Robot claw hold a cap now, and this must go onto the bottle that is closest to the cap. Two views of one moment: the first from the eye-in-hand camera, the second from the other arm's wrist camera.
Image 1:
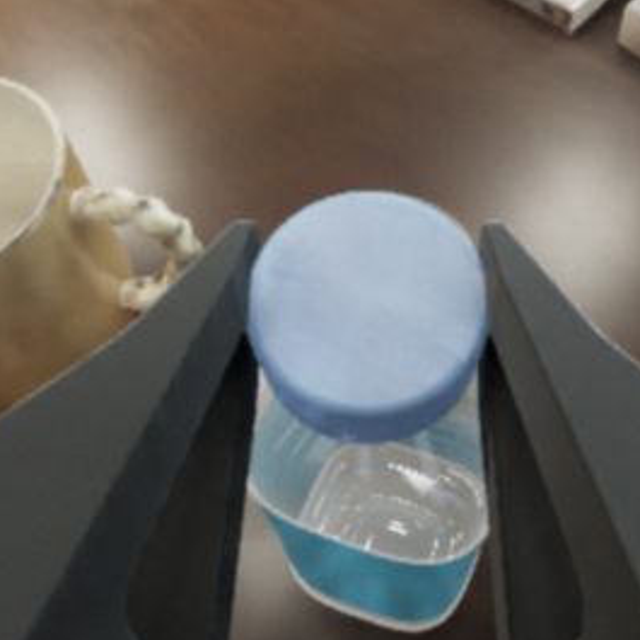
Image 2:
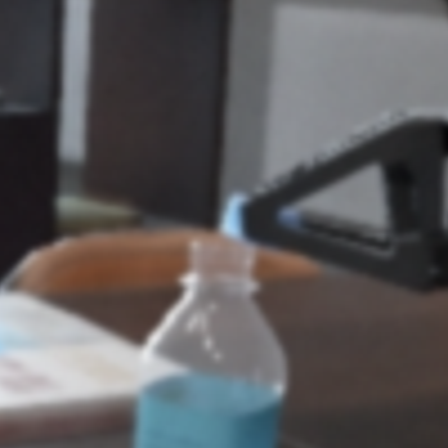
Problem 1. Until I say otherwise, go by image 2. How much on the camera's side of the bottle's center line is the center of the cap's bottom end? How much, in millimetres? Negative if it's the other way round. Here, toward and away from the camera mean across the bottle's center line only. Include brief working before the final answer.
Image 2: bottom at (257, 241), bottle at (223, 244)
Image 1: bottom at (369, 336), bottle at (388, 262)
Let g be the gap along the axis, d the offset away from image 2's camera, and s the offset to the right in image 2
s ≈ 14.2 mm
In image 2 it looks 2.3 mm out along the axis: 0.99 g + 0.16 d = 2.3
In image 1 it looks -2.8 mm across the axis (right is positive): 1.0 d + 0.04 s = -2.8
Solving: g = 2.9 mm, d = -3.4 mm
Final answer: 3.4
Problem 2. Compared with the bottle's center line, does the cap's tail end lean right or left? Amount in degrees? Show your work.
Bottom at (257, 241)
10 mm back along its center line: (264, 218)
If it were straight, that would be at (259, 217)
The difference has a component of 4.7 px right
At about 2.43 px/mm, that's 4.7 / 2.43 = 1.9 mm
Its tail end leans asin(1.9 / 10) = 11° that way, so its bottom points left
Final answer: 11° right
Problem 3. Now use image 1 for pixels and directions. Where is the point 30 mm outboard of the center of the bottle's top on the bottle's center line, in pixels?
(387, 126)
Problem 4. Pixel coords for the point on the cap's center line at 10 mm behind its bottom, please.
(368, 313)
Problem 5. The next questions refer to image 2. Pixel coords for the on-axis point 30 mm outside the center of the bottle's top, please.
(228, 172)
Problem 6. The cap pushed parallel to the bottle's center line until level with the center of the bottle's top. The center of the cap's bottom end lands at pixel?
(257, 248)
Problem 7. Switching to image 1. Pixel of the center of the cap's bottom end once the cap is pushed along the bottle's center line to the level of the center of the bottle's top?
(369, 346)
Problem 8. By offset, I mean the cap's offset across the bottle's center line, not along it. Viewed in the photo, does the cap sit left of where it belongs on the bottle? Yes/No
Yes
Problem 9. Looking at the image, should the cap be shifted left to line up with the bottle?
No
